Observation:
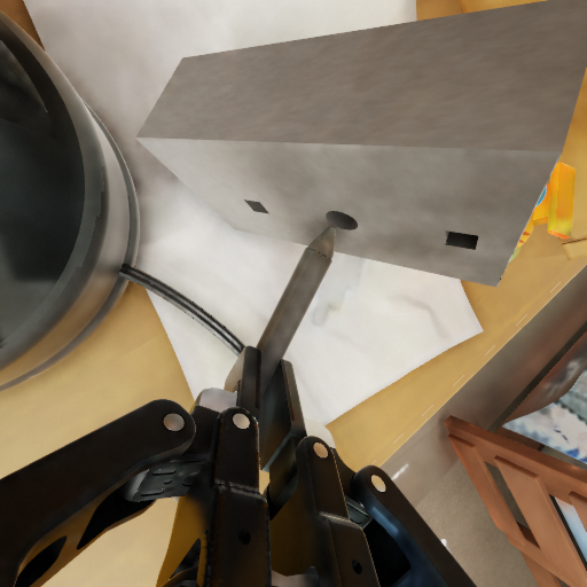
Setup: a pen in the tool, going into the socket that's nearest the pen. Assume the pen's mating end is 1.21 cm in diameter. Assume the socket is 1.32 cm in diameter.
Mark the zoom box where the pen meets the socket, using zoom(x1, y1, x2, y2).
zoom(270, 170, 410, 310)
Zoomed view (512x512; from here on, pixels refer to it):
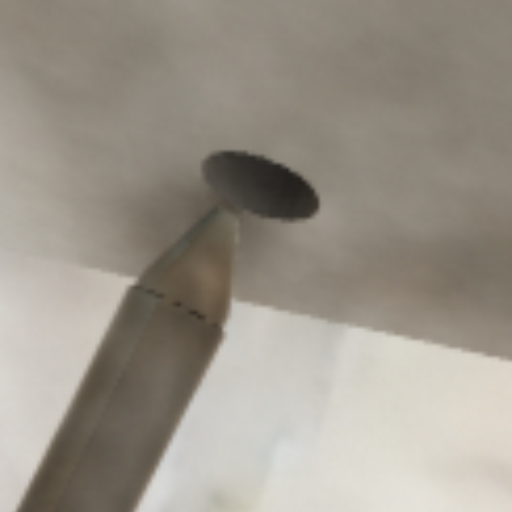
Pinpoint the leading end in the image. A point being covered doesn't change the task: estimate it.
(228, 209)
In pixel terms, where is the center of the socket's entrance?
(259, 187)
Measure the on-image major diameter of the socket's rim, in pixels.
126 px
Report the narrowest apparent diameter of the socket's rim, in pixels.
56 px
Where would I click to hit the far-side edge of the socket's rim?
(249, 211)
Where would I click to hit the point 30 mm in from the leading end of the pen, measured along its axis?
(105, 452)
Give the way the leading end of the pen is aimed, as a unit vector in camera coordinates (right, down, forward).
[0.45, -0.89, -0.07]
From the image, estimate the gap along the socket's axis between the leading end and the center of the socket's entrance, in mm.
1.5 mm
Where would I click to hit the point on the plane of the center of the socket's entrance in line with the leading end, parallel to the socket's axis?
(233, 197)
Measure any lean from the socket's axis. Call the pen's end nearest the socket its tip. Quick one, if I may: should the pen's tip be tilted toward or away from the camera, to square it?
Away
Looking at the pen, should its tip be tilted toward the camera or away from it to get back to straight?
away
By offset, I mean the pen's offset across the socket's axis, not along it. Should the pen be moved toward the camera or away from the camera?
toward the camera
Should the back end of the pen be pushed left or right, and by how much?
Right, 4.2°
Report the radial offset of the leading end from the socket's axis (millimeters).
5.3 mm
